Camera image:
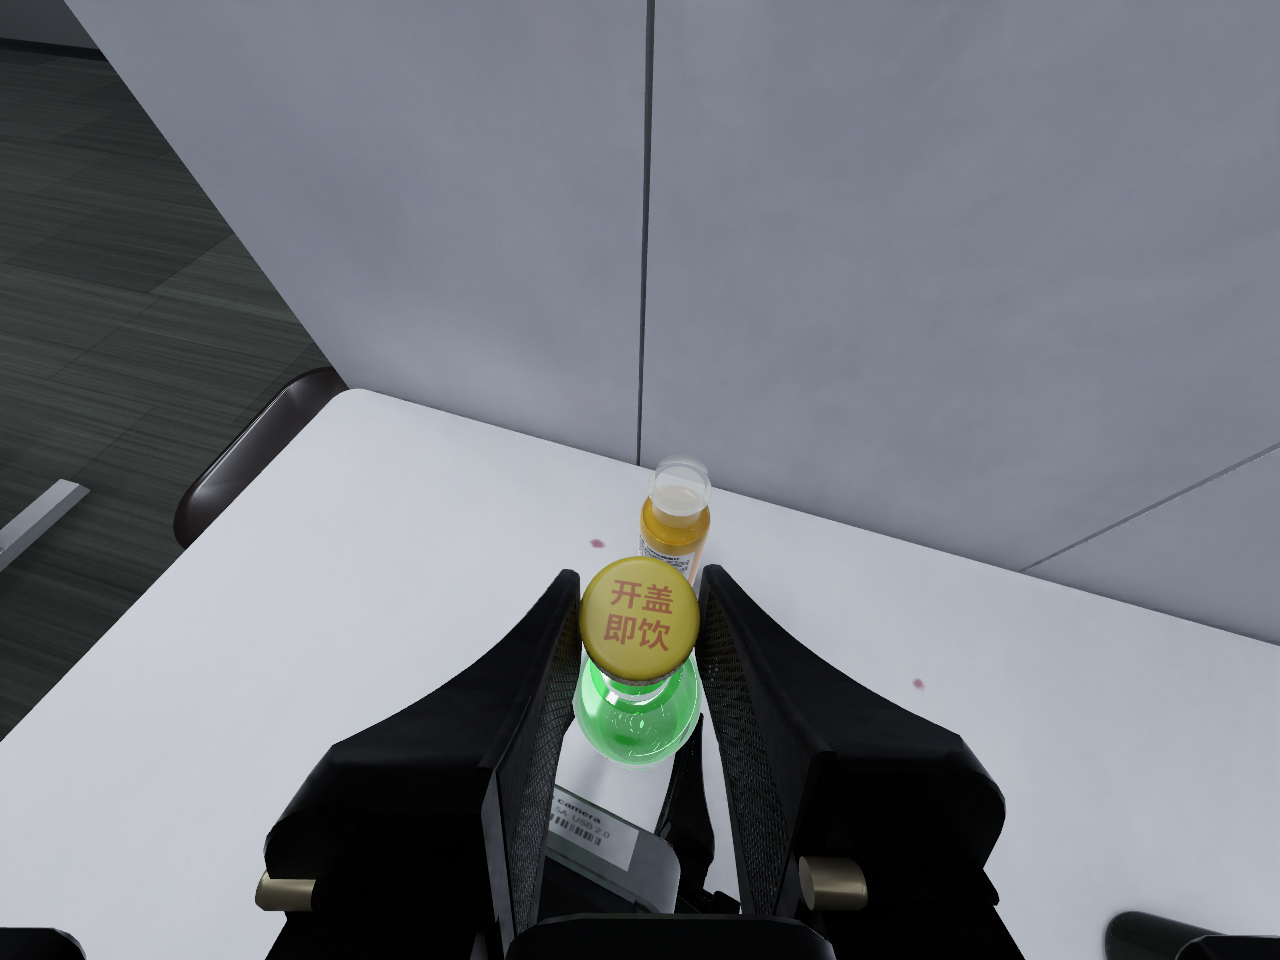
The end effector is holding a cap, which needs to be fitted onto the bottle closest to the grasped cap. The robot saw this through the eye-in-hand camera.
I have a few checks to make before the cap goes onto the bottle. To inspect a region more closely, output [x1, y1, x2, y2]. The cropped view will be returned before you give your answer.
[510, 530, 710, 730]
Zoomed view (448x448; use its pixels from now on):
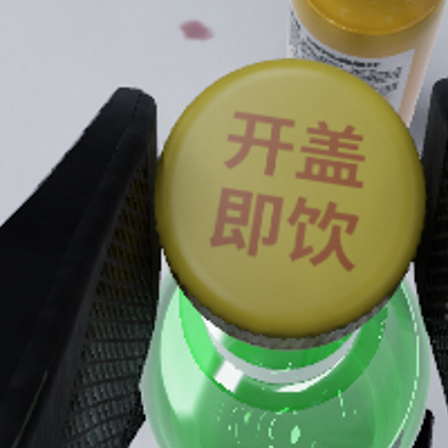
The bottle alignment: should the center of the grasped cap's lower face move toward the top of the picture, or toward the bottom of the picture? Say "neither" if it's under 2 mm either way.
neither
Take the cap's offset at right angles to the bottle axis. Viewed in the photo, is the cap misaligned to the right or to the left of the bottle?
Right
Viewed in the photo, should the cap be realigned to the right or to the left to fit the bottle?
Left
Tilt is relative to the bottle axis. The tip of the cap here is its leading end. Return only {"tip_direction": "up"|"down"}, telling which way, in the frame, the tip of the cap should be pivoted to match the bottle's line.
{"tip_direction": "down"}
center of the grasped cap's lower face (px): [288, 213]
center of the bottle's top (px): [282, 272]
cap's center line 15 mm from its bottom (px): [290, 190]
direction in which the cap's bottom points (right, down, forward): [-0.02, 0.45, 0.89]
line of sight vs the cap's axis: 9°
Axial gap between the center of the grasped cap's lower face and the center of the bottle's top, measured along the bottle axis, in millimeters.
Unclear when looking along the axis: about 25 to 42 mm. A side view would settle it.
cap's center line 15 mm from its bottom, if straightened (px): [288, 175]
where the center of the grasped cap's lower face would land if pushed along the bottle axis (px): [286, 269]
